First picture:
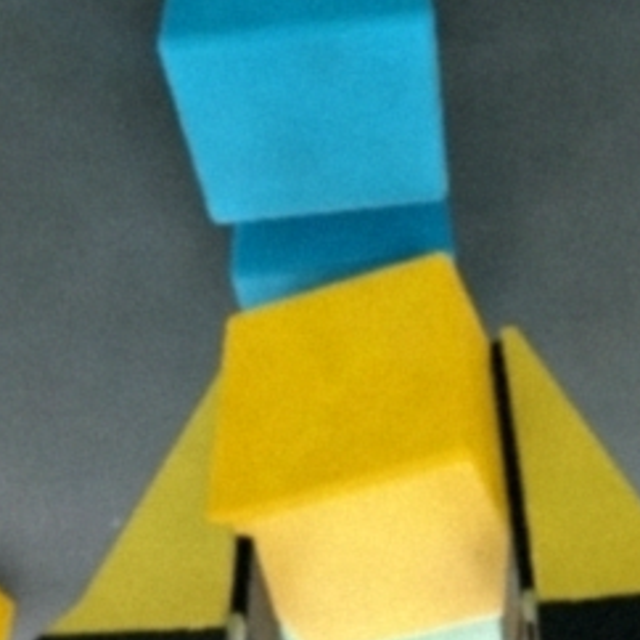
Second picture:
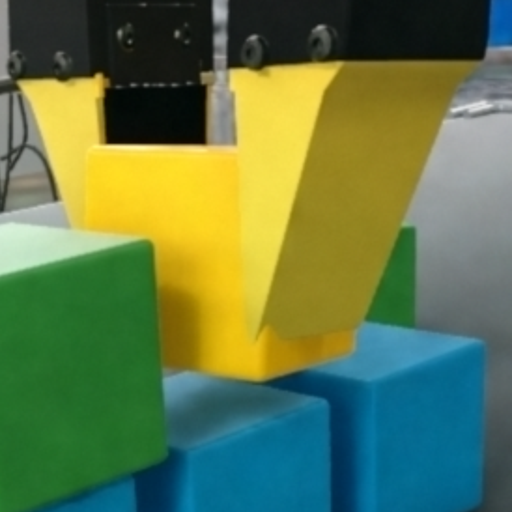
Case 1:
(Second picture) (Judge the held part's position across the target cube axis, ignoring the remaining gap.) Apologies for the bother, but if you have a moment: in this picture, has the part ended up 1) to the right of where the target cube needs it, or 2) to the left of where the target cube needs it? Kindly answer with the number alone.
1
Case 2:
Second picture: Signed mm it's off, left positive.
-5.0 mm
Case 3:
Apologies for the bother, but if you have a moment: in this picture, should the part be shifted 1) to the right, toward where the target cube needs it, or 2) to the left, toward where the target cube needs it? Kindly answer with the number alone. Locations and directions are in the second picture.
2
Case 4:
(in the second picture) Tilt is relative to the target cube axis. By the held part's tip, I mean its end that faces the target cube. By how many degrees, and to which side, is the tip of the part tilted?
6° to the left
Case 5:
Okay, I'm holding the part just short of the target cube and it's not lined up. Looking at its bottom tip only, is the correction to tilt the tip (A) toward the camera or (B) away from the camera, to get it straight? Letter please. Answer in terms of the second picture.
B
